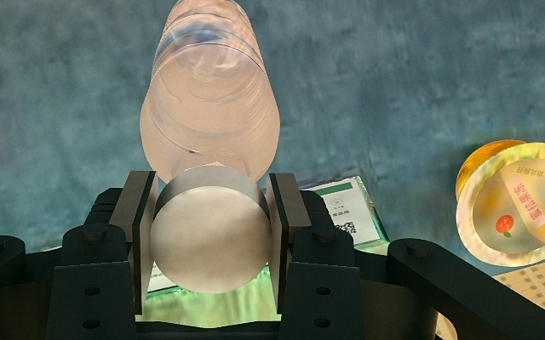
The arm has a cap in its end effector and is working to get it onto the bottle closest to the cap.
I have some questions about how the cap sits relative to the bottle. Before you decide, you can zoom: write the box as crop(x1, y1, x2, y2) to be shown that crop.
crop(80, 60, 300, 280)
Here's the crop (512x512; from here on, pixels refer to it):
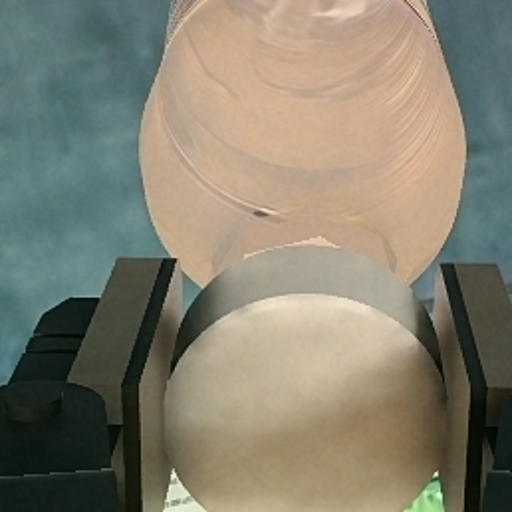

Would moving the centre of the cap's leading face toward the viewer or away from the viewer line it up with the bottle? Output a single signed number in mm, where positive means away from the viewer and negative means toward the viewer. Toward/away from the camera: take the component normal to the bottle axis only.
+5.4

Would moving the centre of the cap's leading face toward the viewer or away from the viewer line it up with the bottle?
away

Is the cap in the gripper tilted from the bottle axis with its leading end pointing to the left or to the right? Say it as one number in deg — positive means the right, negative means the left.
+1

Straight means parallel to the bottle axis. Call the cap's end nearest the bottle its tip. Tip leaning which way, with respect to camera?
Away from the camera.

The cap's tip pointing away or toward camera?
away

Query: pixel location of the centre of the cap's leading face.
(307,367)

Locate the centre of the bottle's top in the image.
(306,325)

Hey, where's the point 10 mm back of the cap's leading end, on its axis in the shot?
(307,410)

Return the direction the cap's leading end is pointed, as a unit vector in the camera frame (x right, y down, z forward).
[-0.08, -0.39, 0.92]

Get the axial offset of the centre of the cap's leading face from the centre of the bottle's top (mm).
20.9

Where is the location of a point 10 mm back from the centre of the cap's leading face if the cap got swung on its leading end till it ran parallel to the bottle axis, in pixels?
(308,412)

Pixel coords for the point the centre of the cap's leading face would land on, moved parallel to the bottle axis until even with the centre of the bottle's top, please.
(306,287)

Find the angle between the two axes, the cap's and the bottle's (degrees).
2
